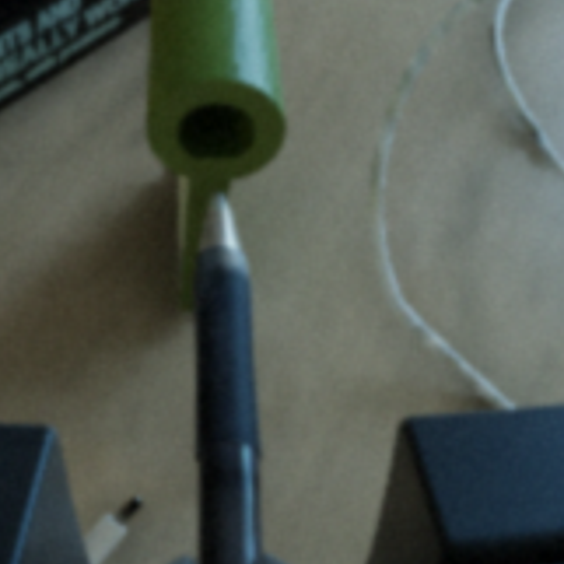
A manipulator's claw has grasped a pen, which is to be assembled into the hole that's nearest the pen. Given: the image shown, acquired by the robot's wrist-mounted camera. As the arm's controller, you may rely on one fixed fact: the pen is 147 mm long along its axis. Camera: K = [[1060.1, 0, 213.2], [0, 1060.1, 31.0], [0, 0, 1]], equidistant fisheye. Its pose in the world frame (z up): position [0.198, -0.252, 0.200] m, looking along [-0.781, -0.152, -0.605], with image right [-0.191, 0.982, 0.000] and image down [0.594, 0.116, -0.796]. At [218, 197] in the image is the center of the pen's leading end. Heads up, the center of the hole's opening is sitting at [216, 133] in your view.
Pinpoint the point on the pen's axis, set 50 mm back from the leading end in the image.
[222, 416]

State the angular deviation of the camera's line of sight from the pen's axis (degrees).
48°

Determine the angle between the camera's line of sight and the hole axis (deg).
43°

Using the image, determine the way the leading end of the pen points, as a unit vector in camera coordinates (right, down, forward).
[-0.01, -0.63, 0.77]

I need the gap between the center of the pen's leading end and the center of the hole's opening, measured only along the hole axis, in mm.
7.8 mm

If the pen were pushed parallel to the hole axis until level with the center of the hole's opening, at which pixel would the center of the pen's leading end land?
[217, 169]

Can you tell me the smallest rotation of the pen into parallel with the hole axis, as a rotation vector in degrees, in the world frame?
[0, -2, 1]

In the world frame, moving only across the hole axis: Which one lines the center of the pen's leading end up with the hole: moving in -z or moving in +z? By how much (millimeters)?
+z, 9.9 mm

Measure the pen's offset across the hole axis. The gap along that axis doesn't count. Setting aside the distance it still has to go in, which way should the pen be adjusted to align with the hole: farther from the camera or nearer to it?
Nearer

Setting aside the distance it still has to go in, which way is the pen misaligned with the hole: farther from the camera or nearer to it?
Farther

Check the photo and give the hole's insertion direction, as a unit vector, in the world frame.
[-0.98, -0.22, 0.00]

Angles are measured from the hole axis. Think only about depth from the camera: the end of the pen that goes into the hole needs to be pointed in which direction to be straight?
Away from the camera

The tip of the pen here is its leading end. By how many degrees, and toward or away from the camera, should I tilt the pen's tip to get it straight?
2 degrees, away from the camera.
